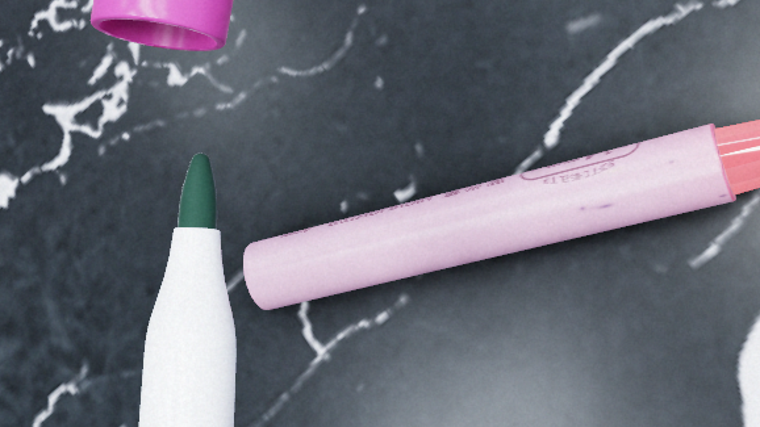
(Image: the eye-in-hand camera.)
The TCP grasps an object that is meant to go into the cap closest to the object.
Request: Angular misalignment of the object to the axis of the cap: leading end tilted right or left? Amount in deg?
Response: 5° left
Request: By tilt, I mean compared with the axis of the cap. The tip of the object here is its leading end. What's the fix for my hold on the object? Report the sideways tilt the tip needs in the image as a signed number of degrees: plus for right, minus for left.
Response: 5°
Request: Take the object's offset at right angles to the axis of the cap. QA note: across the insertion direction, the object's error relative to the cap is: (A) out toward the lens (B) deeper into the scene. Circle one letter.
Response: B
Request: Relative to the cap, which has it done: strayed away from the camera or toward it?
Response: away
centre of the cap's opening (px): (158, 34)
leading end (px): (201, 152)
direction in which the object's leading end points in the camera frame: [0.05, -0.99, 0.16]
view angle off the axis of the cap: 79°
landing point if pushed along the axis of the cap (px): (213, 75)
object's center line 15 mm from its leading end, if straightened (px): (175, 320)
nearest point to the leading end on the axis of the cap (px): (143, 123)
